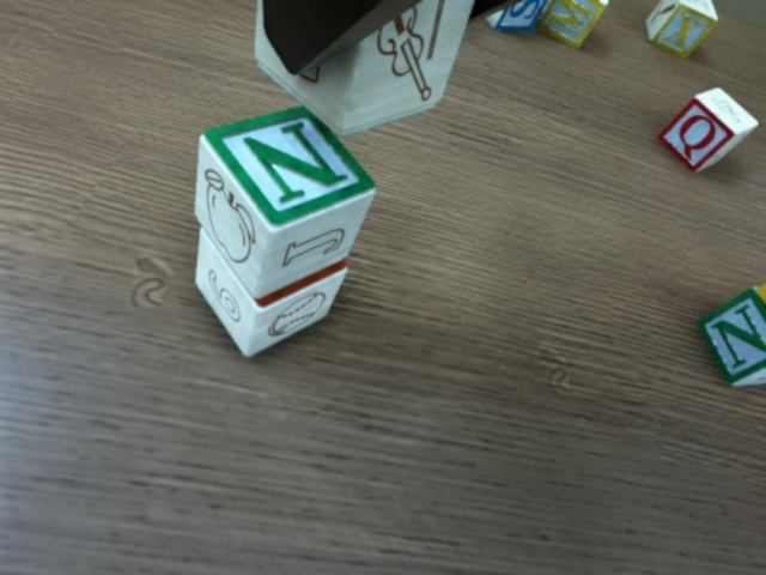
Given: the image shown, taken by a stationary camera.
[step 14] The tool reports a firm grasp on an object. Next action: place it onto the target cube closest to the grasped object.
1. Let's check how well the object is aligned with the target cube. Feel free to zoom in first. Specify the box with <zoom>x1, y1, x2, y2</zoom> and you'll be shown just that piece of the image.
<zoom>140, 0, 580, 440</zoom>
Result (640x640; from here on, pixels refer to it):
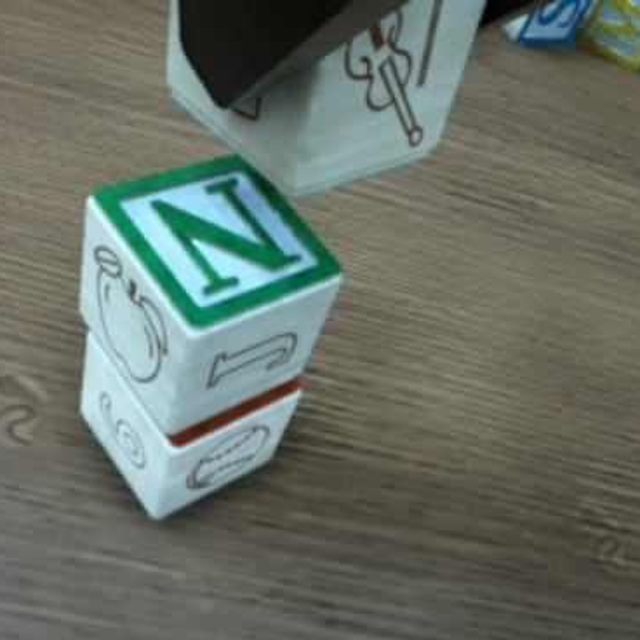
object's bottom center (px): (302, 125)
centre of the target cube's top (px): (221, 231)
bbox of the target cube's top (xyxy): [88, 150, 346, 329]
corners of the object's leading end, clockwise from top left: (164, 92), (312, 64), (434, 156), (290, 201)
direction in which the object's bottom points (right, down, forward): [-0.23, 0.65, 0.73]
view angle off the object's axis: 62 degrees
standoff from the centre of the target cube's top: 15.1 mm
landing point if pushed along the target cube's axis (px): (278, 200)

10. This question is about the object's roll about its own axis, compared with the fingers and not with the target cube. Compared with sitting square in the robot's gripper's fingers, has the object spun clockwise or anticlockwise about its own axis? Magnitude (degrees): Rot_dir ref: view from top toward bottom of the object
clockwise, 1 degree

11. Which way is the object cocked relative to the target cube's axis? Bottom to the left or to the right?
right

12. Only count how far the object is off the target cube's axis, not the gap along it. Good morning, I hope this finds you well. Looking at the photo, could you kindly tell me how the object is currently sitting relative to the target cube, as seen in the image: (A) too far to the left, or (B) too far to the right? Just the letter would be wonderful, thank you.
B

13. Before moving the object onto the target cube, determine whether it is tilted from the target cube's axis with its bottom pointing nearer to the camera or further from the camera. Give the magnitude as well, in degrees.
nearer, 7 degrees

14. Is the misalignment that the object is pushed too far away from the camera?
Yes

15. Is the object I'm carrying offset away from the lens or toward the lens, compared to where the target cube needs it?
It's offset away from the lens.

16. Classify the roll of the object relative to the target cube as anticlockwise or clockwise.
anticlockwise

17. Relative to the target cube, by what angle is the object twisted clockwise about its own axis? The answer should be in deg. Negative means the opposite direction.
-2
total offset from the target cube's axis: 13.4 mm
